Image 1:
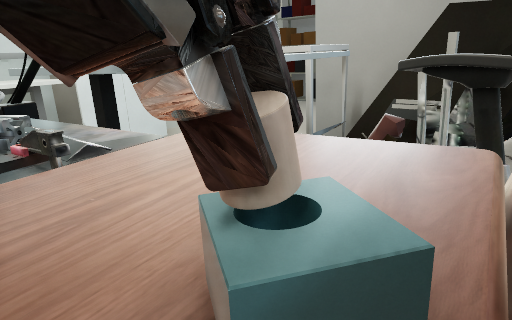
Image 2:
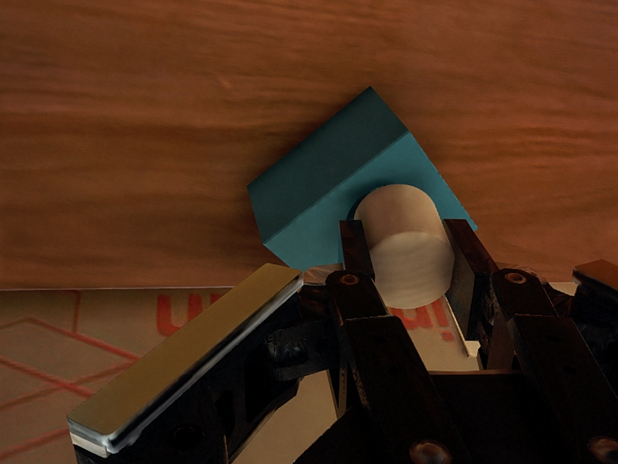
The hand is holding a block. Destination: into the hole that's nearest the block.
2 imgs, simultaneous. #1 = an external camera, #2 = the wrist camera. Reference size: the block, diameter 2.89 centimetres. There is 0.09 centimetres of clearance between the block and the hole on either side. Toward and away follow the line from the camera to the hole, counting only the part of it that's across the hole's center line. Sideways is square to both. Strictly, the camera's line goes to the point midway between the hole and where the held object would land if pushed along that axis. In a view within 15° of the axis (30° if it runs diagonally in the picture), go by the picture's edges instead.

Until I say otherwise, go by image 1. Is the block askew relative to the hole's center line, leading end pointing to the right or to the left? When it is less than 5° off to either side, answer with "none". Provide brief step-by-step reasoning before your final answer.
Leading end at [260, 185]
10 mm back along its center line: [254, 160]
If it were straight, that would be at [259, 157]
The difference has a component of 4.6 px to the left
At about 2.97 px/mm, that's 4.6 / 2.97 = 1.5 mm
Its tail end leans asin(1.5 / 10) = 9° that way, so its leading end points to the right
So: Right

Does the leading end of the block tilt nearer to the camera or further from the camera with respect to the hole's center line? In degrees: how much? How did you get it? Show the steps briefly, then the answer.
Leading end at [260, 185]
10 mm back along its center line: [254, 160]
If it were straight, that would be at [259, 157]
The difference has a component of 1.6 px nearer to the camera
At about 0.84 px/mm, that's 1.6 / 0.84 = 1.9 mm
Its tail end leans asin(1.9 / 10) = 11° that way, so its leading end points further from the camera
So: Further, 11°

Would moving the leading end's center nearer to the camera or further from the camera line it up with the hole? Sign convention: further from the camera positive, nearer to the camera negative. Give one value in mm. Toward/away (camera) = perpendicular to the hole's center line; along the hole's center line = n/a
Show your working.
Image 1: leading end at [260, 185], hole at [277, 209]
Image 2: leading end at [395, 220], hole at [385, 220]
Let g be the gap along the axis, d the offset away from image 1's camera, and s the offset to the right in image 1
s ≈ -5.4 mm
In image 1 it looks 8.4 mm out along the axis: 0.91 g + 0.41 d + 0.01 s = 8.4
In image 2 it looks 2.8 mm across the axis (right is positive): 0.99 d - 0.15 s = 2.8
Solving: g = 8.4 mm, d = 2.0 mm
So: -2.0
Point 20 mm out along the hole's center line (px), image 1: [275, 154]
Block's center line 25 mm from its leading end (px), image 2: [406, 263]
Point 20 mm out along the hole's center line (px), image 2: [406, 254]
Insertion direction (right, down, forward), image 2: [-0.23, -0.59, 0.78]
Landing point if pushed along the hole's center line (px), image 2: [386, 207]
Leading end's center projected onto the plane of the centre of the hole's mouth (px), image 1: [261, 207]
